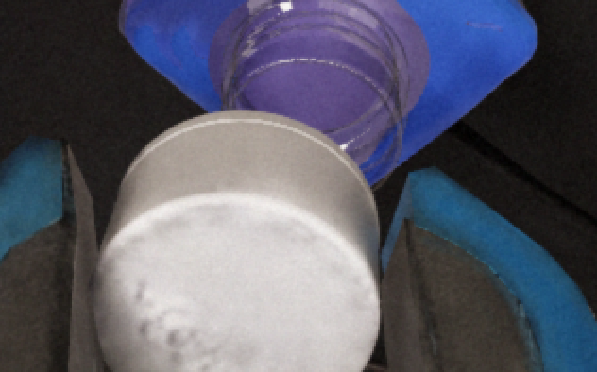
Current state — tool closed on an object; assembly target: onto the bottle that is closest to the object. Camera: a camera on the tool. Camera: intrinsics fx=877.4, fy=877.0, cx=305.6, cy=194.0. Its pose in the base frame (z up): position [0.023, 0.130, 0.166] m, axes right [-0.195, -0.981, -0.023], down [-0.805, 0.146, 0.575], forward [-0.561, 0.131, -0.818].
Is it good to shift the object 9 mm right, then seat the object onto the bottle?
Not yet. Swing the object's tail end 5° farther from the camera, pivoting on its leading end. Then make that move, and guide it straight on.

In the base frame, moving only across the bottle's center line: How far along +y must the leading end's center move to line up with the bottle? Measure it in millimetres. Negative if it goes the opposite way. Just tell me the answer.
-9

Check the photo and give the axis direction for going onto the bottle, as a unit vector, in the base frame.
[0.00, 0.00, -1.00]

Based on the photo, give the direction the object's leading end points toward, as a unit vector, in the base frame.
[-0.09, 0.02, -1.00]

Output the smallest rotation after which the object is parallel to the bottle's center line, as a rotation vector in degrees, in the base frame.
[-1, -5, 0]

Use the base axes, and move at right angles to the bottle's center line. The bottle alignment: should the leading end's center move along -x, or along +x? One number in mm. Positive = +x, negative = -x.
-3
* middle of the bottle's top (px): (310, 139)
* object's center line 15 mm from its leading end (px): (237, 286)
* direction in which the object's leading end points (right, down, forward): [0.02, -0.49, 0.87]
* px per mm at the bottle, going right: 5.5
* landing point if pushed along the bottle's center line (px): (259, 132)
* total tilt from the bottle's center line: 5°
